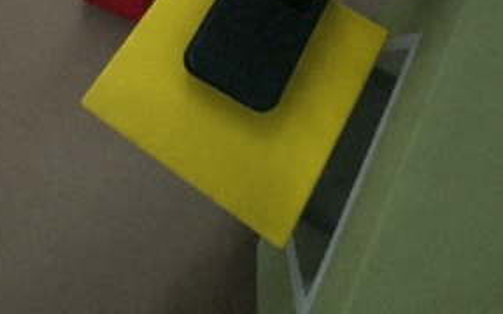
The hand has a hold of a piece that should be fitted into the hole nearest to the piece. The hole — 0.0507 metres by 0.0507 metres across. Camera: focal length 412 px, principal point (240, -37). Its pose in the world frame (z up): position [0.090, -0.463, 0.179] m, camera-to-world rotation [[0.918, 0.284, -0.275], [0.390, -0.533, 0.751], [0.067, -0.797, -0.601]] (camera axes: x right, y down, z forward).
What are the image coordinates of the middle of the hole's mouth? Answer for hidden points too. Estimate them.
(337, 143)

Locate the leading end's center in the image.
(318, 131)

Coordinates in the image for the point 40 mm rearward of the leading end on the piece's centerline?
(190, 47)

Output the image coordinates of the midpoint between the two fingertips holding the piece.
(219, 107)

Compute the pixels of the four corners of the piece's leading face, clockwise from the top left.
(337, 64), (392, 31), (283, 253), (262, 208)

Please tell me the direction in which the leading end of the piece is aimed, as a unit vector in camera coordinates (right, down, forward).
[0.85, 0.50, -0.18]

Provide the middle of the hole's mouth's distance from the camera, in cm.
11.7 cm

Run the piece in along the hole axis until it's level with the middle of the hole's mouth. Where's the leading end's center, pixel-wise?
(337, 142)

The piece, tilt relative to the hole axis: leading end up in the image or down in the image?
down

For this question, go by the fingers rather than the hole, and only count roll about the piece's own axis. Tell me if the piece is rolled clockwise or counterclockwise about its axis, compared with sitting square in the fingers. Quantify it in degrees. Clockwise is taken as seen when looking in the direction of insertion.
counterclockwise, 2°

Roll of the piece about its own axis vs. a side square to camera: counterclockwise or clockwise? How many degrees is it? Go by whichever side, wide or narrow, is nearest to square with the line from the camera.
counterclockwise, 6°

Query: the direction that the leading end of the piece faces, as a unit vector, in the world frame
[0.97, -0.07, -0.24]

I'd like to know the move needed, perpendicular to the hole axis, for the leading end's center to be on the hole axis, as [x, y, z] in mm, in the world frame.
[0.0, -0.6, 0.2]

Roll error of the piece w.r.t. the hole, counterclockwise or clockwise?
counterclockwise

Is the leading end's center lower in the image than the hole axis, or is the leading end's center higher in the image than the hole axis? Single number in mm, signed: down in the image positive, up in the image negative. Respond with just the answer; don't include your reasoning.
-0.4
